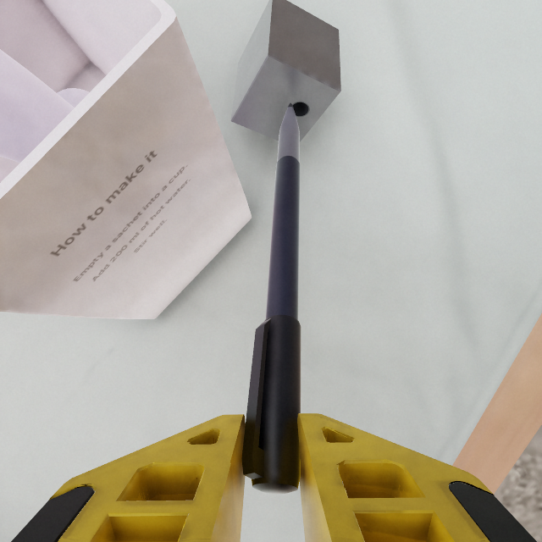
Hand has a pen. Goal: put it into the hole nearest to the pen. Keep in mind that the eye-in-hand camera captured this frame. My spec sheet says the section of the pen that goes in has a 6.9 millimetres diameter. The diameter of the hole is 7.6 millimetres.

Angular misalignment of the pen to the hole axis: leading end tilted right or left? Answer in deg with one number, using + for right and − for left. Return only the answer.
0
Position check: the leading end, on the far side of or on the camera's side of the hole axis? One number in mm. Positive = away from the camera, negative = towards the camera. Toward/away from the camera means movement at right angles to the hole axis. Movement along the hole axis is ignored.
-5.6
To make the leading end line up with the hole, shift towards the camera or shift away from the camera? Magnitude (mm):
away, 5.6 mm
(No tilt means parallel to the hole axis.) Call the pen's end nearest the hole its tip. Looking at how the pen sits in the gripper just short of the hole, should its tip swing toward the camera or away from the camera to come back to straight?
Its tip should swing 11° toward the camera.
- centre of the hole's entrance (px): (299, 109)
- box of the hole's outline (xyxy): [291, 102, 308, 116]
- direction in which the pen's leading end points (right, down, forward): [0.05, -0.79, 0.61]
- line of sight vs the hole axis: 42°
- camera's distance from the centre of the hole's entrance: 19.7 cm
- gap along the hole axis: 2.9 mm
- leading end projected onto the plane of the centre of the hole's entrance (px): (290, 98)
